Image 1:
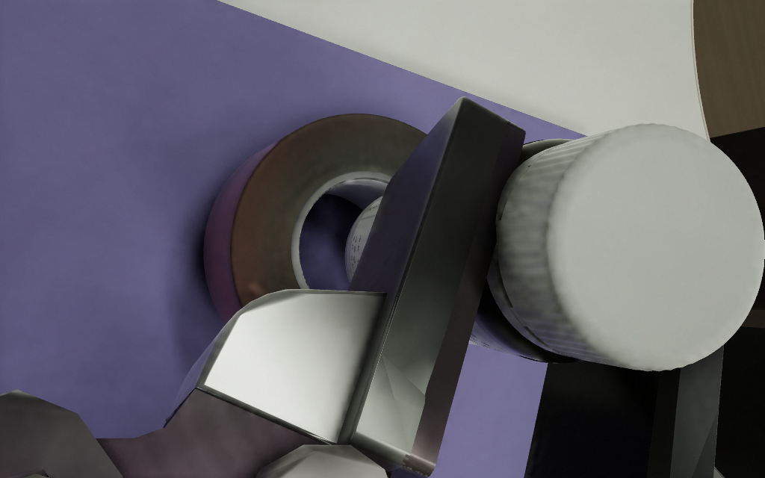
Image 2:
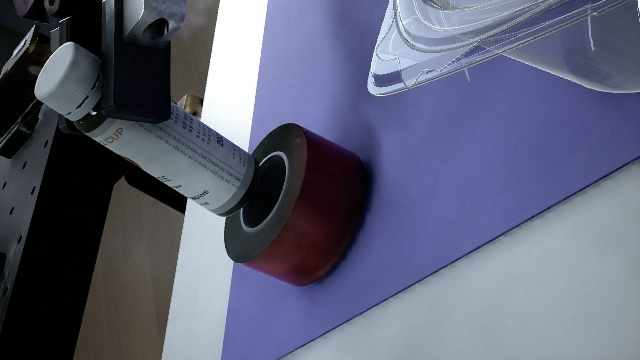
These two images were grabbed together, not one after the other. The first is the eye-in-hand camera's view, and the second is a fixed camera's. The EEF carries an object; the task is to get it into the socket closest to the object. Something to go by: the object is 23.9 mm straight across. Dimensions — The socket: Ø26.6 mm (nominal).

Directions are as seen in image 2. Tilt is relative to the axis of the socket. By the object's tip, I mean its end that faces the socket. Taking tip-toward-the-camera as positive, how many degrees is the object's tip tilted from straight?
-5.9 degrees
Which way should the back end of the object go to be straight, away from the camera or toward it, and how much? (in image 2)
Away from the camera, 5.9 degrees.
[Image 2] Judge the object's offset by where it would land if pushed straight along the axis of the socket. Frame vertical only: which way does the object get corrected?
Toward the top
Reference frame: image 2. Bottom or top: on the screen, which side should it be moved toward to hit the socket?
top
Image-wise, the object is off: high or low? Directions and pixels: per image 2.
Low
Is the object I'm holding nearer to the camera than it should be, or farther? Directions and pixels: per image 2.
It's farther than it should be.
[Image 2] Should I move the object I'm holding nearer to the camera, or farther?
I should move it nearer.
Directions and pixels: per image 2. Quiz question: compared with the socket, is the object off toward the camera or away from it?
Away from it
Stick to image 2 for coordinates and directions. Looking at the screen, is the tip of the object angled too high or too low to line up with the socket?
Too low
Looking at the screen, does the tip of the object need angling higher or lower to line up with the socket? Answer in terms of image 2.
Higher
